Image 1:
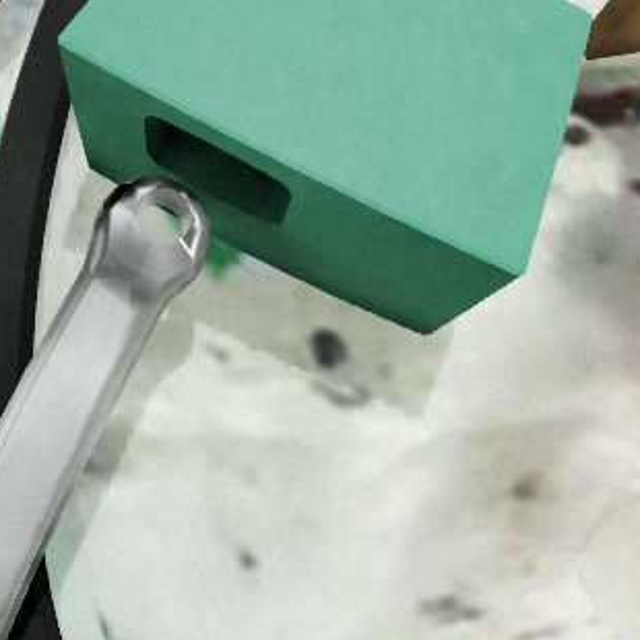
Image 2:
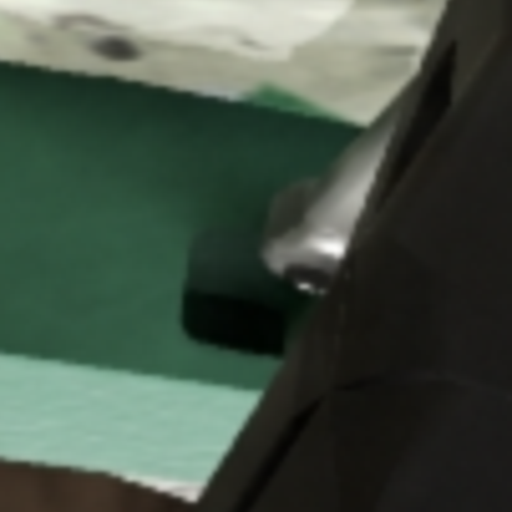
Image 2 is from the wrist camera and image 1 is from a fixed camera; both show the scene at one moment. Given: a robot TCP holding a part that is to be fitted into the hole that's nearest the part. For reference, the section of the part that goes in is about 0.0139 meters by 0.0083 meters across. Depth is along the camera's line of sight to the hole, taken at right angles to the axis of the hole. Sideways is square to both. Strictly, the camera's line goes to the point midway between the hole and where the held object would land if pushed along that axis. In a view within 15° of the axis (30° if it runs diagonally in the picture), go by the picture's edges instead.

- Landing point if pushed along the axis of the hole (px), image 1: (189, 173)
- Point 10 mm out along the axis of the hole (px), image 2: (296, 267)
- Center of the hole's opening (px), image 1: (214, 173)
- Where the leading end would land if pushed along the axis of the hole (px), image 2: (299, 265)
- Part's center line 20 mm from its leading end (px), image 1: (99, 331)
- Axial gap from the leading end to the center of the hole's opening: 3 mm
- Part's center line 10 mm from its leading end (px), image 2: (336, 229)
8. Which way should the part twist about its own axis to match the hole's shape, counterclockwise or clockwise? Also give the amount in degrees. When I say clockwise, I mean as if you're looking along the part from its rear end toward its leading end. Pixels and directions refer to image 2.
10° counterclockwise
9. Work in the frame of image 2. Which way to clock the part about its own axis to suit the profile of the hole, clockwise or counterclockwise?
Counterclockwise
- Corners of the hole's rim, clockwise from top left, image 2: (192, 219), (353, 247), (344, 368), (176, 342)
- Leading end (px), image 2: (306, 258)
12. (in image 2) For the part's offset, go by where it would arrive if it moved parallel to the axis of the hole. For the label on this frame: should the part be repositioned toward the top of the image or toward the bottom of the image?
Bottom
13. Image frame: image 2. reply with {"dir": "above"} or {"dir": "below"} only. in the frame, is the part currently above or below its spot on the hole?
{"dir": "above"}
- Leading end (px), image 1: (179, 190)
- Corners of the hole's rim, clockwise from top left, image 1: (142, 107), (295, 187), (279, 230), (147, 160)
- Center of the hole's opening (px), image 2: (268, 293)
